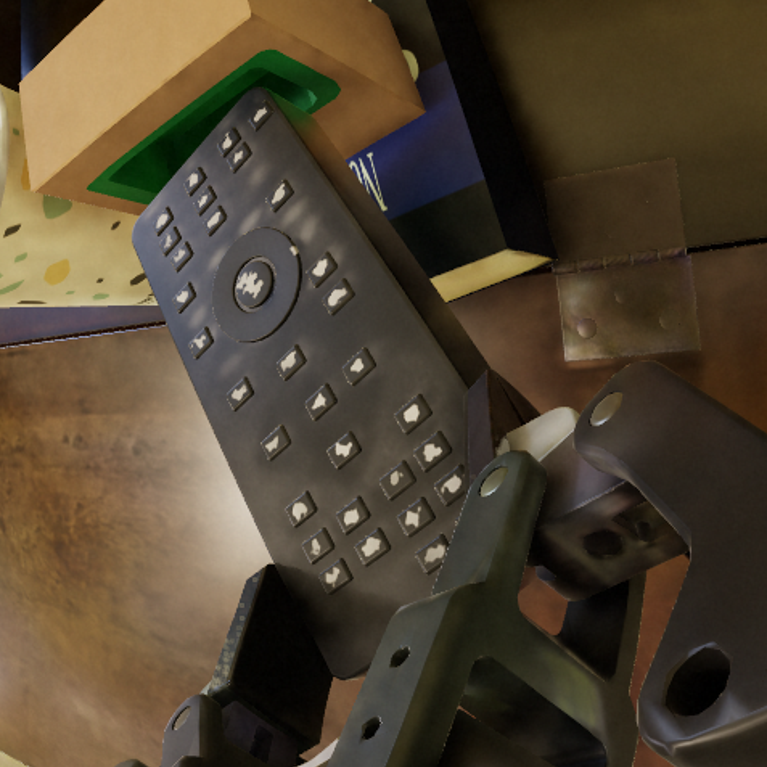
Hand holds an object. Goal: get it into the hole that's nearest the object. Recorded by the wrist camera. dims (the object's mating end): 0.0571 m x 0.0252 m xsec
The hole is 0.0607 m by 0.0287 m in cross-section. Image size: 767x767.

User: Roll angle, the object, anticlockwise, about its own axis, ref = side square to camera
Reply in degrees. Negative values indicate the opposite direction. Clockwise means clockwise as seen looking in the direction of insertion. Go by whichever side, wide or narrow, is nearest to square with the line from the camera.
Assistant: 26
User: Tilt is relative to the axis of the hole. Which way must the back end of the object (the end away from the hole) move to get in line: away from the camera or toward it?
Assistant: Away from the camera
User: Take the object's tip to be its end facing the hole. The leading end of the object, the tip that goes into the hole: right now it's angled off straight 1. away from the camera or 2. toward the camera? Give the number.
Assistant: 1
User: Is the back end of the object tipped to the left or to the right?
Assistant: right
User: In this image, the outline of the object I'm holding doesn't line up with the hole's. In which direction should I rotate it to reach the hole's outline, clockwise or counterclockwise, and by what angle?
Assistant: Counterclockwise, 2°.
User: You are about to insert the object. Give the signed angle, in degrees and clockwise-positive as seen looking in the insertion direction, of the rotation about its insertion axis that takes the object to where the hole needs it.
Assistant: -2°
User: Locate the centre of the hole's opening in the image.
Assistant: (210, 138)
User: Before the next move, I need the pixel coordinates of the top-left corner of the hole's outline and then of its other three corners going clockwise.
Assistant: (103, 179), (256, 64), (324, 98), (175, 198)
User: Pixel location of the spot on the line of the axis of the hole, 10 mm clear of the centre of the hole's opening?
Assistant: (218, 169)
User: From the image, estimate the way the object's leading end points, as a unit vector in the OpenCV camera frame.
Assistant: [-0.42, -0.73, 0.55]
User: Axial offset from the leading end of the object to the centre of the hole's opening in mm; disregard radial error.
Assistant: 10 mm
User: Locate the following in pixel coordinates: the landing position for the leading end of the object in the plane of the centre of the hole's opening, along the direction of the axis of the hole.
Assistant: (210, 138)
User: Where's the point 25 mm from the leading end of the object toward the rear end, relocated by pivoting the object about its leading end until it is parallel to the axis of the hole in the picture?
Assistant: (238, 252)
